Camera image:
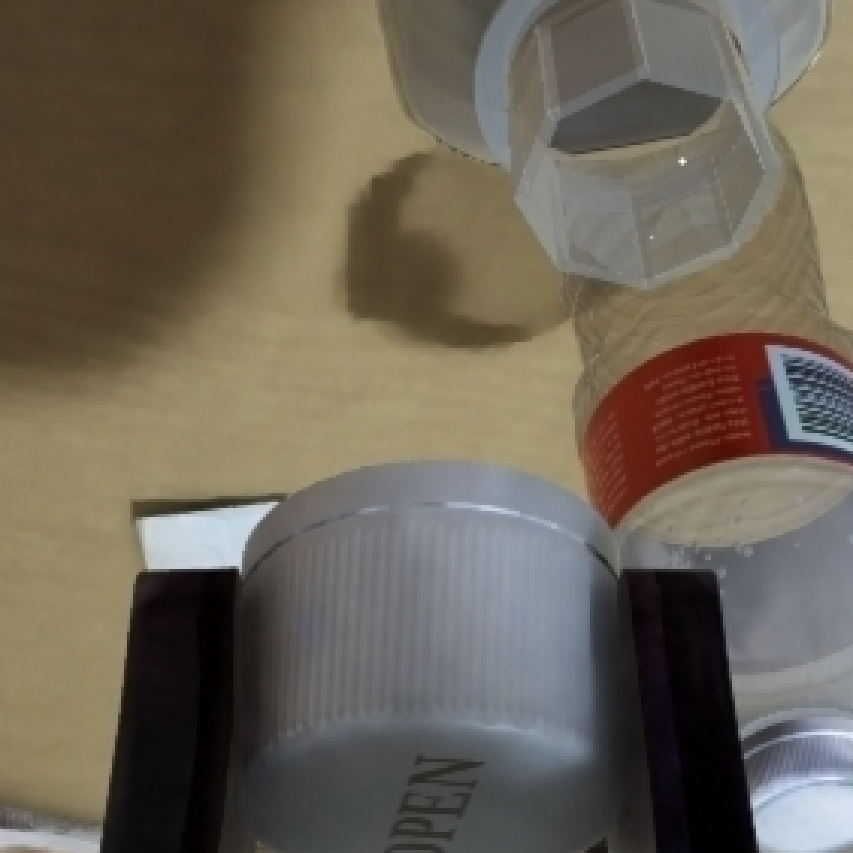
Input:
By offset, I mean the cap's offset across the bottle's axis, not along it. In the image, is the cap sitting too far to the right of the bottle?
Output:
No
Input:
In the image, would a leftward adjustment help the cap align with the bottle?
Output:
No
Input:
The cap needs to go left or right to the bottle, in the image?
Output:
Right
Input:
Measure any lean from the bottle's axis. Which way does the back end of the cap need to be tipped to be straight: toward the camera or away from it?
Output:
The back end needs to be tipped toward the camera.
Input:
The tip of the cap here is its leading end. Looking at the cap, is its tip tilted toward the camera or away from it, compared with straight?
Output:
toward
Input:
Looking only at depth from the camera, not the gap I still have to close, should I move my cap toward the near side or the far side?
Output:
Toward the near side.
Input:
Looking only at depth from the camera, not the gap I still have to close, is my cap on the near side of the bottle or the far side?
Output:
It's on the far side.
